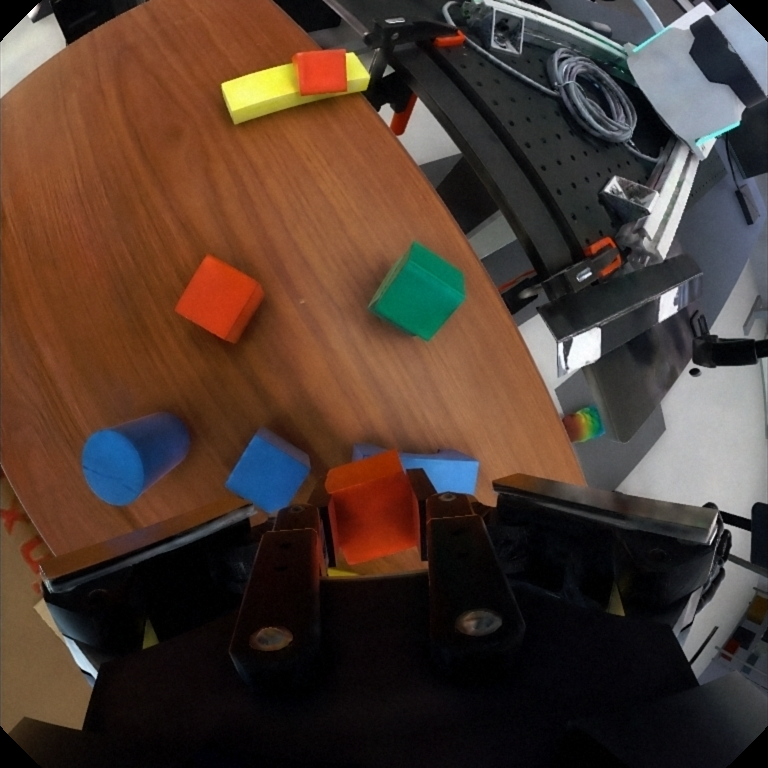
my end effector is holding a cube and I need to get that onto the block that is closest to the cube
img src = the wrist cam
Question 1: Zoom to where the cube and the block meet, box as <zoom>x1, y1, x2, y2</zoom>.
<zoom>150, 310, 530, 690</zoom>
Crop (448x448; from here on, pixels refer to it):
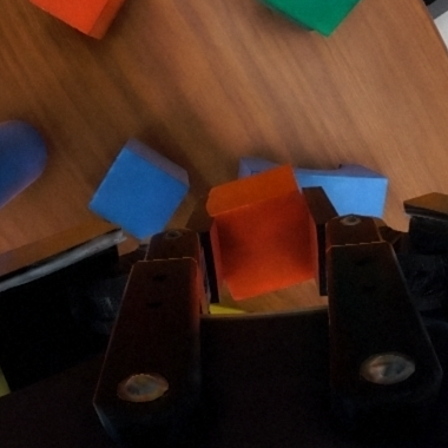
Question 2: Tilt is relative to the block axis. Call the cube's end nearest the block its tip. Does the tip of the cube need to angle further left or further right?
Further left
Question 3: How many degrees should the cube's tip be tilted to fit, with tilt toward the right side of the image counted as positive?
-11°
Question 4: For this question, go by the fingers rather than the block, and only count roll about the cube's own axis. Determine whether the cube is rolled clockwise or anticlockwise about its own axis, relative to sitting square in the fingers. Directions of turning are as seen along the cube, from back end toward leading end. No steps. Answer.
anticlockwise
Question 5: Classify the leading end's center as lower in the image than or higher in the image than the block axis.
higher
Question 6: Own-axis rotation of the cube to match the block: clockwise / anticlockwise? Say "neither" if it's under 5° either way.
clockwise
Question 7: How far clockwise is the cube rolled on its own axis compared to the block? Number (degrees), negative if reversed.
-25
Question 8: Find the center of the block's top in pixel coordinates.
(319, 209)
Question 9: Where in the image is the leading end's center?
(262, 212)
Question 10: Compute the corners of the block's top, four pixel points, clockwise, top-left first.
(251, 170), (389, 177), (378, 241), (243, 240)
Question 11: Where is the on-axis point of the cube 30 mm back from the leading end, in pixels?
(264, 247)
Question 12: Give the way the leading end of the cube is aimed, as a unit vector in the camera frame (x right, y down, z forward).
[-0.04, -0.05, 1.00]
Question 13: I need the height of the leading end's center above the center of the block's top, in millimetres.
16 mm
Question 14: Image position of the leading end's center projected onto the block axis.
(334, 222)
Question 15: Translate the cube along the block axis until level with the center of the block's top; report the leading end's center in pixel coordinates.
(254, 199)
